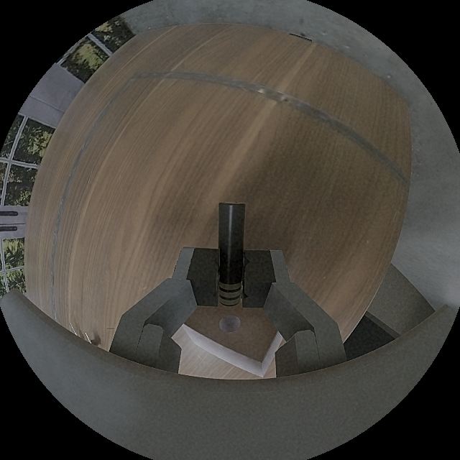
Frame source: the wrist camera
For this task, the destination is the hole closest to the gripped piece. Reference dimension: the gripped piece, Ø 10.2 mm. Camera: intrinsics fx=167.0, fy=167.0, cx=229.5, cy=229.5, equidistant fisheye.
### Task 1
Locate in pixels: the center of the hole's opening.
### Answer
(229, 323)
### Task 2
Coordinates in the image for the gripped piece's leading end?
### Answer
(229, 301)
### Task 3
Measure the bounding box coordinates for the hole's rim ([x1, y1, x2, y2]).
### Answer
[219, 315, 240, 332]
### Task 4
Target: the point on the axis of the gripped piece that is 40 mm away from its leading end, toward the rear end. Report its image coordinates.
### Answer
(232, 214)
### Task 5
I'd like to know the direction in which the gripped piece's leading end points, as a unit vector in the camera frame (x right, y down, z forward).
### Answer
[-0.03, 0.97, 0.24]
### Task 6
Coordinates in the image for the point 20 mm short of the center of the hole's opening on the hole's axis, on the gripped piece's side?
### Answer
(221, 299)
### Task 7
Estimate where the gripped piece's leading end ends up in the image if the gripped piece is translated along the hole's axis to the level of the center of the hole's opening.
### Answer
(234, 319)
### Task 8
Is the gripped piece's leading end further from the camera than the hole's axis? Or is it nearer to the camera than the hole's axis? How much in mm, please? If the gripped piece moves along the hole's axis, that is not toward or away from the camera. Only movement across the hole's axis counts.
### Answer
further, 1.7 mm
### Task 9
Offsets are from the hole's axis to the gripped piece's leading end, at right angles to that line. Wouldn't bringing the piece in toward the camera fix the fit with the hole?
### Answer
Yes
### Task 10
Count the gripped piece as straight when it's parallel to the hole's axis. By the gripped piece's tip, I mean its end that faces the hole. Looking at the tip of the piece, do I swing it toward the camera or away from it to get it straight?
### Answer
Away
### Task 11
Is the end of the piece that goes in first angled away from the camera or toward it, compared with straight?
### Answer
toward
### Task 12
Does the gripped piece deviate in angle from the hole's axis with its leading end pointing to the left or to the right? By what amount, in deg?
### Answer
left, 13°
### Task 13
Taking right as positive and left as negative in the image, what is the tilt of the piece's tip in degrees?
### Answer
-13°
